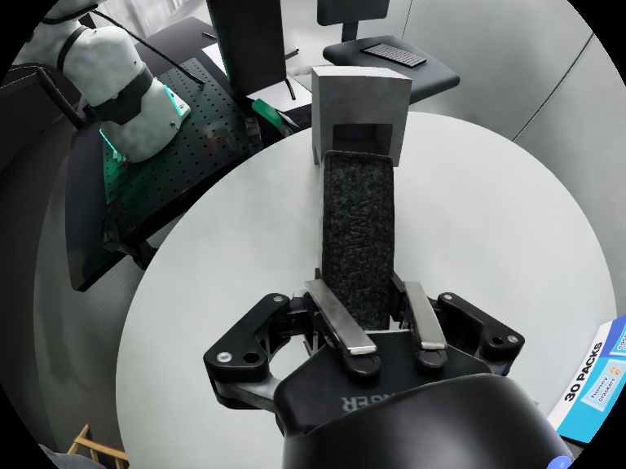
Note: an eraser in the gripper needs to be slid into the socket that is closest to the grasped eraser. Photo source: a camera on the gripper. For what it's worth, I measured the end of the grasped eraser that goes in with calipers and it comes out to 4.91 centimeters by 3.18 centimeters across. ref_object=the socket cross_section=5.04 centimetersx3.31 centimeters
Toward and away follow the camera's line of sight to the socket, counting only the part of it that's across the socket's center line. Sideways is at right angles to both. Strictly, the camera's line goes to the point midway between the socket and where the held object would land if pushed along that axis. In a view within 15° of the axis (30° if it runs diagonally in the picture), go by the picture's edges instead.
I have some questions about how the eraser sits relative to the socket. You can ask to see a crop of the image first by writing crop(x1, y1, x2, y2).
crop(190, 50, 490, 350)
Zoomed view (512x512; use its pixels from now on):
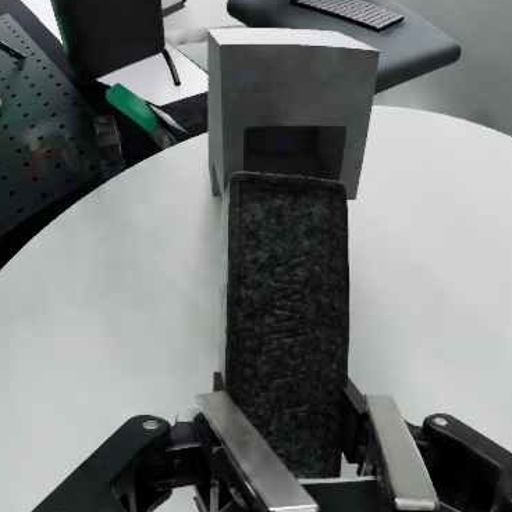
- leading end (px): [281, 186]
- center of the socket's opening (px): [295, 156]
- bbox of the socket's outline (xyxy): [243, 126, 347, 188]
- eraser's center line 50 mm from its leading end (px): [281, 301]
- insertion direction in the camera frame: [-0.10, -0.73, 0.67]
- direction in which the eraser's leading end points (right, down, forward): [0.02, -1.00, 0.04]
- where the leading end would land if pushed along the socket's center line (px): [268, 162]
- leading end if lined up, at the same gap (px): [309, 180]
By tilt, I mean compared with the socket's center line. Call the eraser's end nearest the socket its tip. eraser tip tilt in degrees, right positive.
25
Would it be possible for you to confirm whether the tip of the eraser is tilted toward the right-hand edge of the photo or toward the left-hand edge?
It is tilted toward the right-hand edge.
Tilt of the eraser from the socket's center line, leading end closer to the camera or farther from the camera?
closer
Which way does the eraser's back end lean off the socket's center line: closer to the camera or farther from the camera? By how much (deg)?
farther, 33°
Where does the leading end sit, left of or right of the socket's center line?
left
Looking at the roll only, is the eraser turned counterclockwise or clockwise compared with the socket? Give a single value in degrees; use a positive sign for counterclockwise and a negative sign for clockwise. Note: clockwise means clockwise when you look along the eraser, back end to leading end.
-5
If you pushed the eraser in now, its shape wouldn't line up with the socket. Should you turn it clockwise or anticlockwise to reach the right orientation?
Turn it anticlockwise.
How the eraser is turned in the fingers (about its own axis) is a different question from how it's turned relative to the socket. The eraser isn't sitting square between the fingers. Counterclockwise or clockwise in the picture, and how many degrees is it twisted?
Clockwise, 3°
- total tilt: 41°
